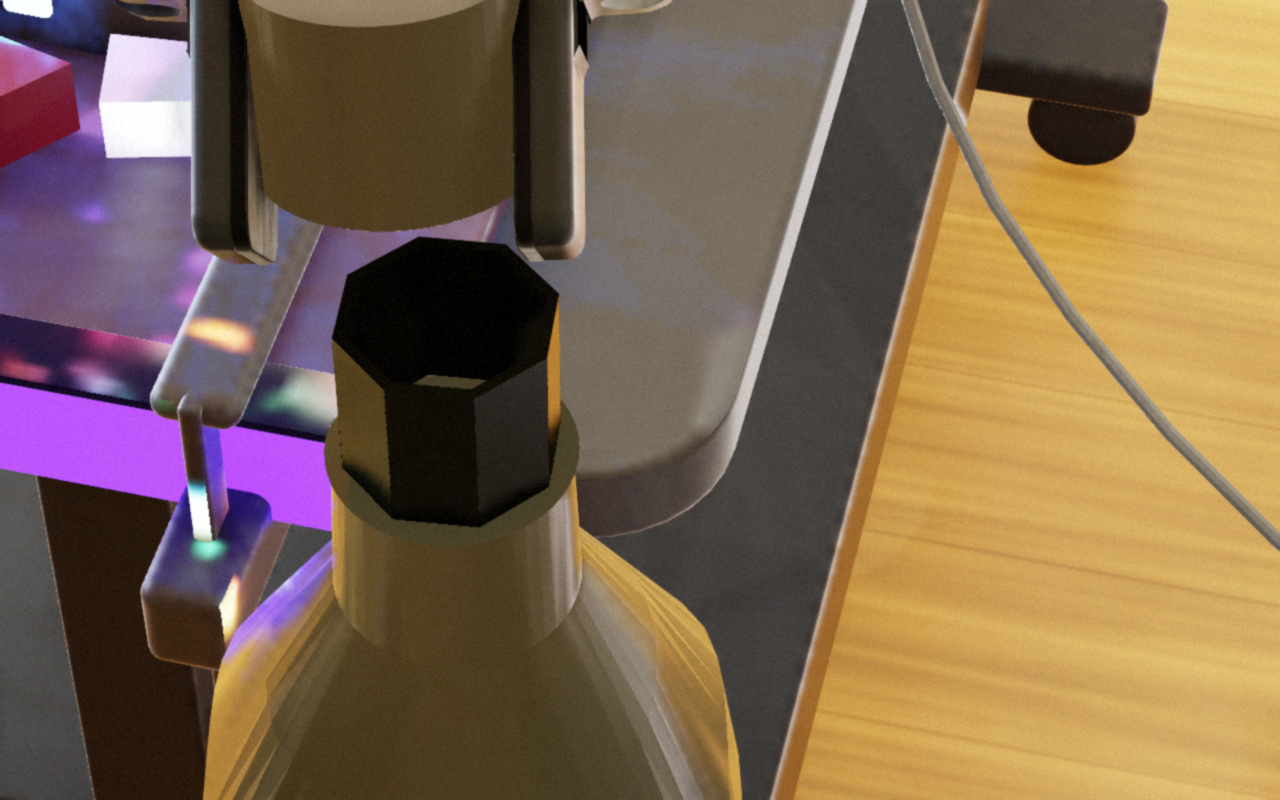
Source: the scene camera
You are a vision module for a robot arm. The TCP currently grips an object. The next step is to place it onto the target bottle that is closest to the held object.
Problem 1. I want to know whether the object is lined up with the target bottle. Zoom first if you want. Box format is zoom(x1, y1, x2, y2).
zoom(80, 0, 640, 560)
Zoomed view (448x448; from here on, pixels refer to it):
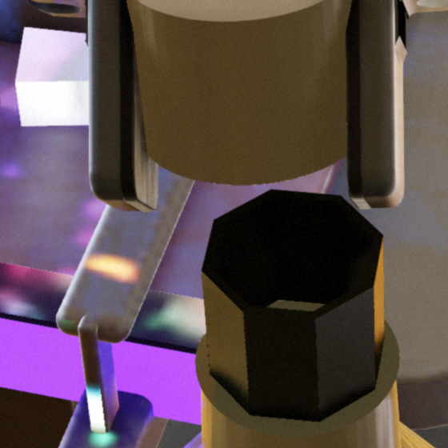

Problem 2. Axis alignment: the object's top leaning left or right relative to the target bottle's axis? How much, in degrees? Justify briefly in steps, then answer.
Leading end at [254, 130]
20 mm back along its center line: [243, 3]
If it were straight, that would be at [248, 23]
The difference has a component of 4.0 px left
At about 7.34 px/mm, that's 4.0 / 7.34 = 0.5 mm
Its top leans asin(0.5 / 20) = 1° that way, so its leading end points right
So: 1° left

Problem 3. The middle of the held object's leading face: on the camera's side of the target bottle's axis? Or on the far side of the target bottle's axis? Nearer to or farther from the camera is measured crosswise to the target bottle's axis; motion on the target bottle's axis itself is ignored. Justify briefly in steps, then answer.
Leading end at [254, 130], target bottle at [293, 253]
Gap along the axis ≈ 15.7 mm
Pushed straight on, it lands at [259, 208]
Its miss has a component of 46.3 px away from the camera
Scale that way ≈ 4.95 px/mm
Offset = 46.3 / 4.95 = 9.4 mm
So: Far side

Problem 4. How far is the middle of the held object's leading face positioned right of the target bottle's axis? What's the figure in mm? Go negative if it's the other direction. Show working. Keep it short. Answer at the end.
Leading end at [254, 130], target bottle at [293, 253]
Gap along the axis ≈ 15.7 mm
Pushed straight on, it lands at [259, 208]
Its miss has a component of 31.9 px left
Scale that way ≈ 6.95 px/mm
Offset = 31.9 / 6.95 = 4.6 mm
So: -4.6

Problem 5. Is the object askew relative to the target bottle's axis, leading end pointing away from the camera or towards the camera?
Towards

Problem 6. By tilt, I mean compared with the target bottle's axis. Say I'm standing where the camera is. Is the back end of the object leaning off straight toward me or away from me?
Away
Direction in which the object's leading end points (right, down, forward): [0.04, 0.83, 0.55]
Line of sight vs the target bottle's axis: 44°
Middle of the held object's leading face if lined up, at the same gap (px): [289, 174]
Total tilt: 14°
